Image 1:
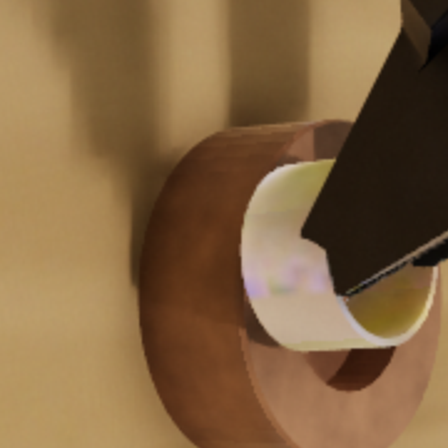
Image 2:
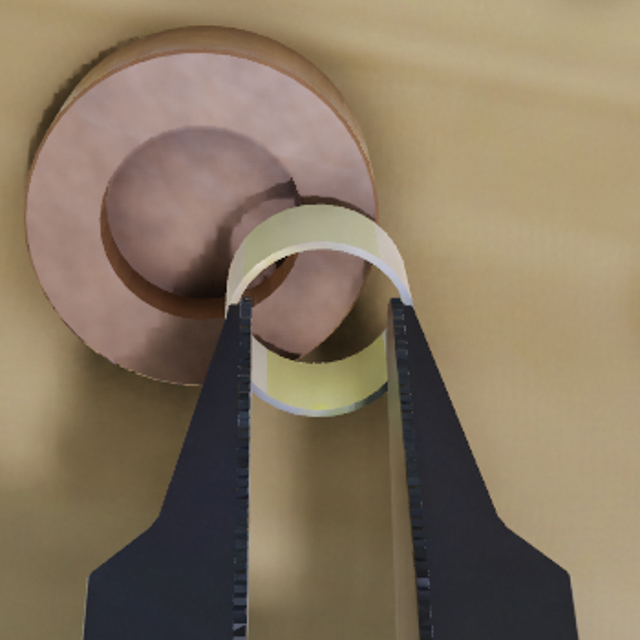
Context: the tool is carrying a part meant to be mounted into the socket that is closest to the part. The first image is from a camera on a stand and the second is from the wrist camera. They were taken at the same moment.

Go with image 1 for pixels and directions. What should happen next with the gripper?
Swing the part's back end 3° toward the bottom of the picture, pivoting on its leading end. Shift the part 4 mm toward the bottom of the picture and 14 mm away from the viewer. Then push it straight in.
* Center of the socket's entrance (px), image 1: (350, 290)
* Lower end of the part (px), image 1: (300, 257)
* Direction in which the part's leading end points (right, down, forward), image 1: [-0.80, 0.17, 0.58]
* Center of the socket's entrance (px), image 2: (202, 224)
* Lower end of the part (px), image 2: (317, 288)
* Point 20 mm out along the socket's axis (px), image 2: (191, 287)
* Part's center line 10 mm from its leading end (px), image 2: (320, 327)
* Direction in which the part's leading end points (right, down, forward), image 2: [-0.06, -0.32, 0.95]
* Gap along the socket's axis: 3 mm
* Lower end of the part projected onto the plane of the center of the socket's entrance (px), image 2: (316, 278)
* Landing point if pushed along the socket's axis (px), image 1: (275, 257)
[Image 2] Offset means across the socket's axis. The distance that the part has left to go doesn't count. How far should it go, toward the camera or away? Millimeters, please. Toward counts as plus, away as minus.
+6 mm
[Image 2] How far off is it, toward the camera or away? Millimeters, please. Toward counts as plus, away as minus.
-6 mm
